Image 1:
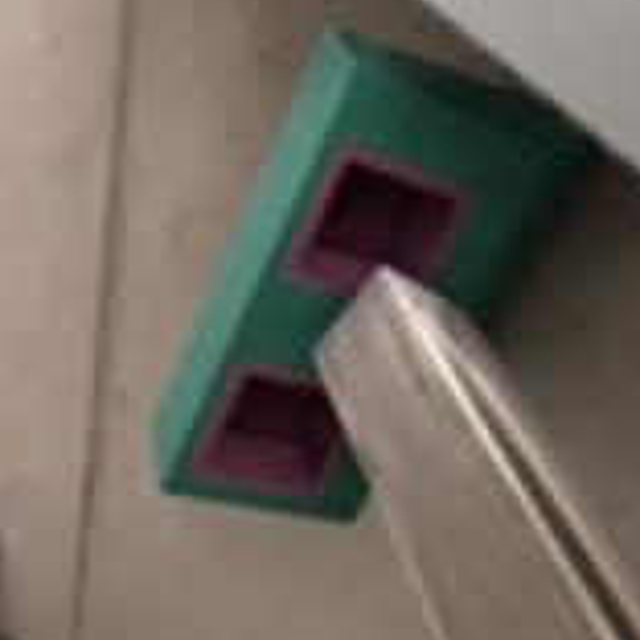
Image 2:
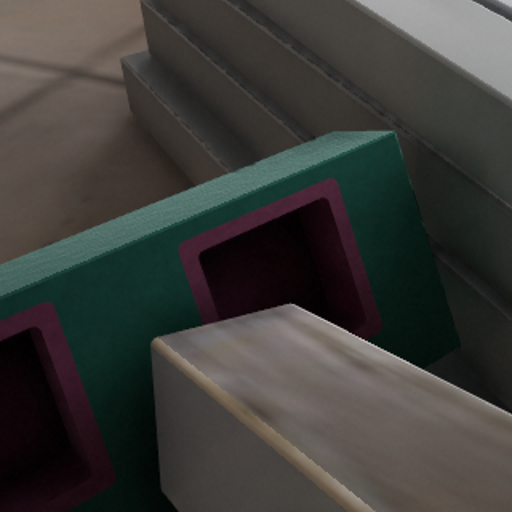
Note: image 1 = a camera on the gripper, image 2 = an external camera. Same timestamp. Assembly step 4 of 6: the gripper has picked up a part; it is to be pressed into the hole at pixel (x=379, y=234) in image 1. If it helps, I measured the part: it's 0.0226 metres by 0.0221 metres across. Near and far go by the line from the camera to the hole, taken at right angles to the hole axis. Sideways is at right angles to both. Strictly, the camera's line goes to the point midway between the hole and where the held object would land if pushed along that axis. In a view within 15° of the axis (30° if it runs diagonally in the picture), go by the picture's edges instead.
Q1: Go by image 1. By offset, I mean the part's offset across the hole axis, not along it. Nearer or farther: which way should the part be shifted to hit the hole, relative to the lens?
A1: Nearer

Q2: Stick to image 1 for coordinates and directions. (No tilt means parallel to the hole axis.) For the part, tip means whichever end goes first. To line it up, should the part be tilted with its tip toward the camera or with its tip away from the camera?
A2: Tilt it 3° with its tip away from the camera.

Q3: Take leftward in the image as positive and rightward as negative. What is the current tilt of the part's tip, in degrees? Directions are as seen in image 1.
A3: 2°

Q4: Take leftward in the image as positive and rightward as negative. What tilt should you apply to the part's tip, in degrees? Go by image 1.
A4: -2°

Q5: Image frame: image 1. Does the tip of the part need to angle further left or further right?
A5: Further right

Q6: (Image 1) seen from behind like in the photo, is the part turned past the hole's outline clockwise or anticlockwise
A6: clockwise
